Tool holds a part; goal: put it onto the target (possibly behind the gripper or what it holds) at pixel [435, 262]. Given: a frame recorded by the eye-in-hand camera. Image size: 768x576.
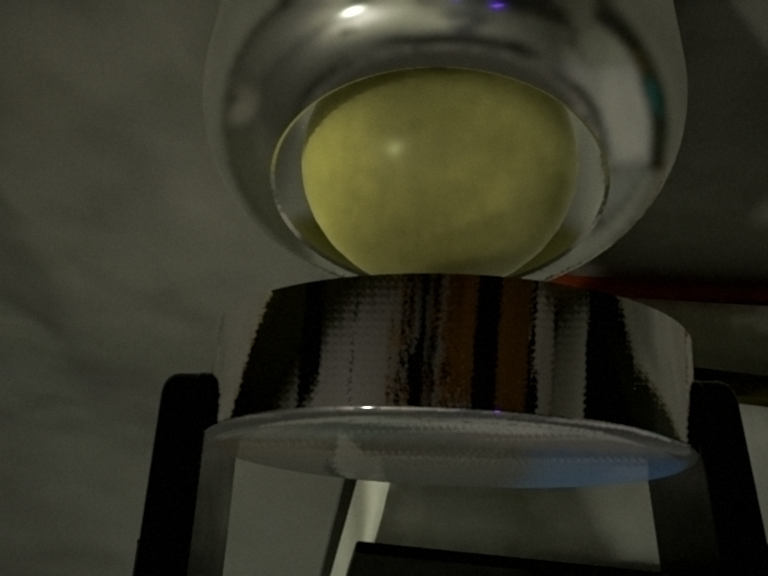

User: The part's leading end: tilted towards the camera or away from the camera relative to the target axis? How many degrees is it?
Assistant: Towards, 15 degrees
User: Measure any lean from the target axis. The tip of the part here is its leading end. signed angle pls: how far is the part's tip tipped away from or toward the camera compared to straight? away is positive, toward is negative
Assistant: -15°
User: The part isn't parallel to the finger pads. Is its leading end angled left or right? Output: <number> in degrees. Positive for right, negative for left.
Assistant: 2
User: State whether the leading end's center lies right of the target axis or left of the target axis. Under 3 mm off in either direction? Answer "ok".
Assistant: ok
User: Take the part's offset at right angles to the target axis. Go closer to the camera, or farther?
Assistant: Closer.
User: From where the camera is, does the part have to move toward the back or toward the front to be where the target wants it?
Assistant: front
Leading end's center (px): (448, 351)
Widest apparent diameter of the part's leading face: 475 px
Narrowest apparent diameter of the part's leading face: 124 px
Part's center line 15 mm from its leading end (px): (445, 461)
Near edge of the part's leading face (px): (452, 273)
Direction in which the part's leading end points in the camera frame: [0.05, -0.95, 0.32]
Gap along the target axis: 12.6 mm
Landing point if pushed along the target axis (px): (450, 276)
